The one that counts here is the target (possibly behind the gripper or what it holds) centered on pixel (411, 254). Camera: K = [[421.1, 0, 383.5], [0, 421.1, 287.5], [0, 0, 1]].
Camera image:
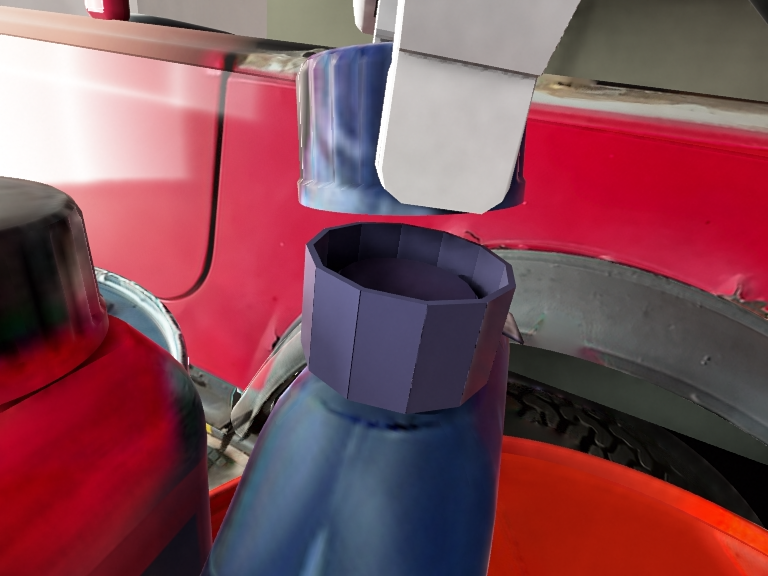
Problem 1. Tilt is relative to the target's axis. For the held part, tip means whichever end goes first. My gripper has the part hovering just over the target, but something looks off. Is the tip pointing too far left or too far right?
Too far right.

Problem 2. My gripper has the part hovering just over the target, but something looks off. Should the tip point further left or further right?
Further left.

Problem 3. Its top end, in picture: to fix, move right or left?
right

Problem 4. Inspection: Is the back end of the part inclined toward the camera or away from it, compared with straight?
The back end is inclined 6° away from the camera.

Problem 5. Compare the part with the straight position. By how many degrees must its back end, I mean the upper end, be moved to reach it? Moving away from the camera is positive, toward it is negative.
-6°

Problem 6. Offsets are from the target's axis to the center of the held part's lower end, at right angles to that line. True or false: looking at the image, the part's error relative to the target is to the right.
False

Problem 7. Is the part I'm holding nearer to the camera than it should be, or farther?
It's farther than it should be.
